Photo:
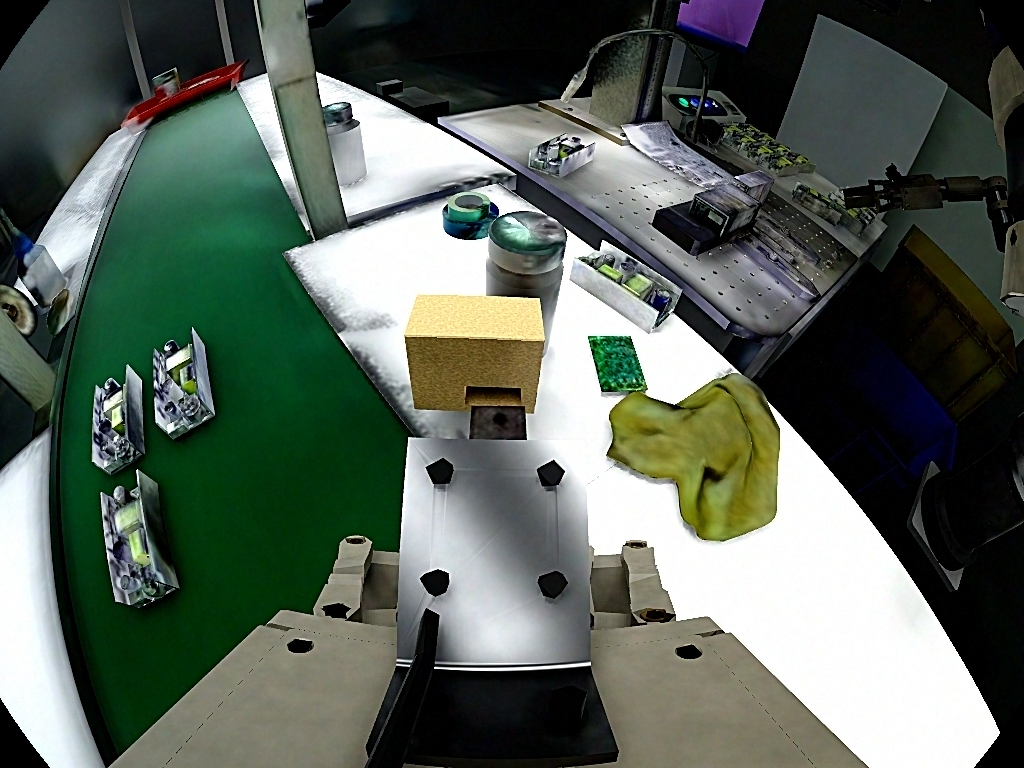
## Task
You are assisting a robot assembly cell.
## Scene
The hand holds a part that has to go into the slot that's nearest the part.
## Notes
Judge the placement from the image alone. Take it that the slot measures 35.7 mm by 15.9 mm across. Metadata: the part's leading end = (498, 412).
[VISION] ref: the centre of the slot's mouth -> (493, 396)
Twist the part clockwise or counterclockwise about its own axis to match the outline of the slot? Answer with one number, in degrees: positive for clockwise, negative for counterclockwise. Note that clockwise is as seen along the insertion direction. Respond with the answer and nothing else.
2
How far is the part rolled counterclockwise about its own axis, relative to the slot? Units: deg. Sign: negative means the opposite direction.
2
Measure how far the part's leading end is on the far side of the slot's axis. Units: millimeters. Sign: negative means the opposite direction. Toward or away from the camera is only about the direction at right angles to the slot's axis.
-8.3
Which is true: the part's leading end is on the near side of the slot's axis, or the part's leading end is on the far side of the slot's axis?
Near side
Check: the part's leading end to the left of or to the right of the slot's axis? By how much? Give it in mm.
Right, 3.0 mm
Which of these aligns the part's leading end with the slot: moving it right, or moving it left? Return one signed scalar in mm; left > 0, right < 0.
3.0
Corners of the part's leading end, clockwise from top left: (471, 405), (525, 406), (524, 418), (472, 417)
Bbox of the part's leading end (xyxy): [471, 405, 525, 418]
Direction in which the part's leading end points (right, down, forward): [-0.02, -0.68, 0.73]
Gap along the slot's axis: 20.7 mm
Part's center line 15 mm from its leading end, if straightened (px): (498, 432)
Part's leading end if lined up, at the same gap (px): (492, 421)
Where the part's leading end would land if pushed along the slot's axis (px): (498, 386)
